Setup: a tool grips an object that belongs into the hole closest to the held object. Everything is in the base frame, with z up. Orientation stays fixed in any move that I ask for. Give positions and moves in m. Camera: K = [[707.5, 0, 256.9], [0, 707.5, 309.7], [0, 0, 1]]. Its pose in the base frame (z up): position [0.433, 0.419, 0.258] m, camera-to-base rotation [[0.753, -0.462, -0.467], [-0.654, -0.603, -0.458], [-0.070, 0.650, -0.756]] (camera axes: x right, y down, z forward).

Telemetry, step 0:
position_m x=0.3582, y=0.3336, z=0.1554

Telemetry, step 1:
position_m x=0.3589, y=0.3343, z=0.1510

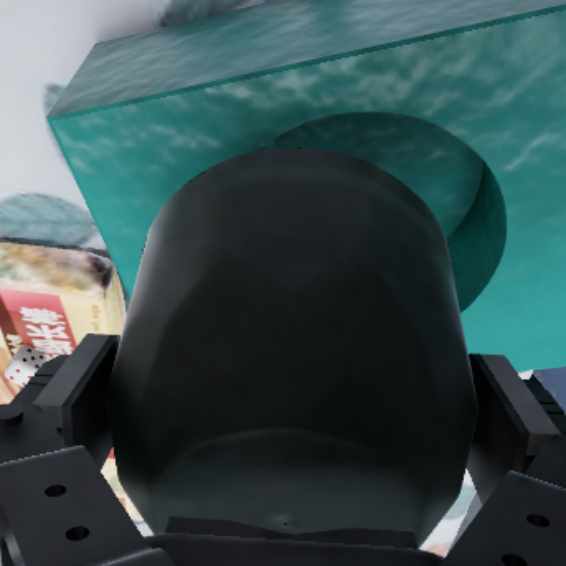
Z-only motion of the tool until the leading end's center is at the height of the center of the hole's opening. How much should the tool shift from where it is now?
x=0.0000, y=0.0000, z=-0.0302
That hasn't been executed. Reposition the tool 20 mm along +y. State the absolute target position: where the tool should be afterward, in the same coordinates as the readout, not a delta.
x=0.3589, y=0.3543, z=0.1510
